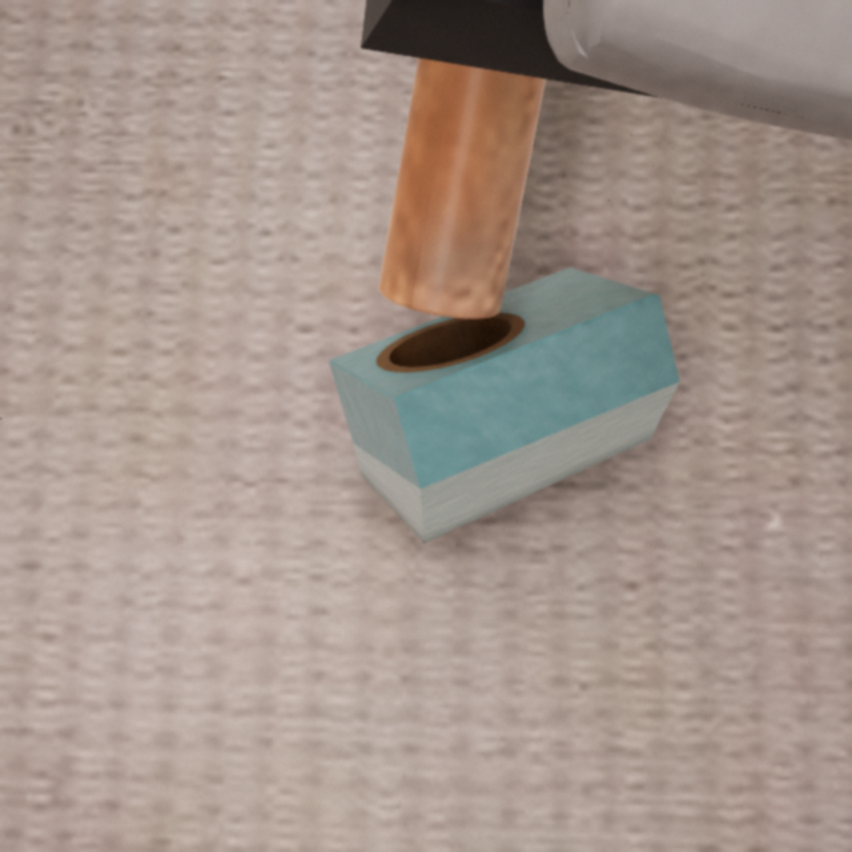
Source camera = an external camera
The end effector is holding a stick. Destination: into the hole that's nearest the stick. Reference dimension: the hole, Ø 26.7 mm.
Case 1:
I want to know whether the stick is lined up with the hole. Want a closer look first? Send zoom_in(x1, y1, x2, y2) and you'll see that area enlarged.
zoom_in(210, 50, 580, 420)
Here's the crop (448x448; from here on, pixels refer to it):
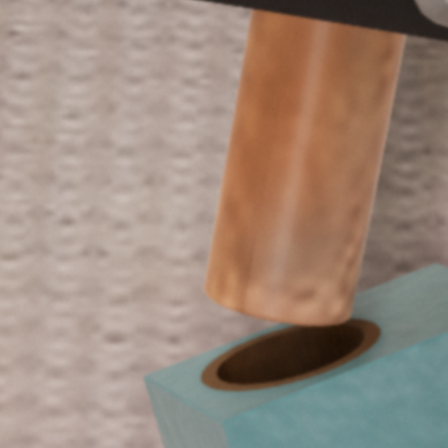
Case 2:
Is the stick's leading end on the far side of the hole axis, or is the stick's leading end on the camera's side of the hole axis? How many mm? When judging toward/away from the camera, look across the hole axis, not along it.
far side, 0.4 mm
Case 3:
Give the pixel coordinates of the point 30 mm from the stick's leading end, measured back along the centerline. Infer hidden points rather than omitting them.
(308, 134)
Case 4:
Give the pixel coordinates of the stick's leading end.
(276, 304)
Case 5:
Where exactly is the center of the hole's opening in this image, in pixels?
(290, 353)
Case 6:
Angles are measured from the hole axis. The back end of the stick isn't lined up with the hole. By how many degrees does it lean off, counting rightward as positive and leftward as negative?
+25°
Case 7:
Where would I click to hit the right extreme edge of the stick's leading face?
(350, 316)
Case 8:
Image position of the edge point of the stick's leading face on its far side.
(271, 286)
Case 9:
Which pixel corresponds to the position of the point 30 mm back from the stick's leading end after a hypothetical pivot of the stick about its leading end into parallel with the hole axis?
(231, 139)
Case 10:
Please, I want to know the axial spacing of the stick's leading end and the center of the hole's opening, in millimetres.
9.1 mm
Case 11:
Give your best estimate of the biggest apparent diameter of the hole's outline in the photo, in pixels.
153 px
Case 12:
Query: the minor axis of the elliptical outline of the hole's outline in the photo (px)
45 px
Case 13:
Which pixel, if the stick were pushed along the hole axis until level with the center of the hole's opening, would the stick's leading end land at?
(290, 353)
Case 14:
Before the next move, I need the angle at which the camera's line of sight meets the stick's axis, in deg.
76 degrees
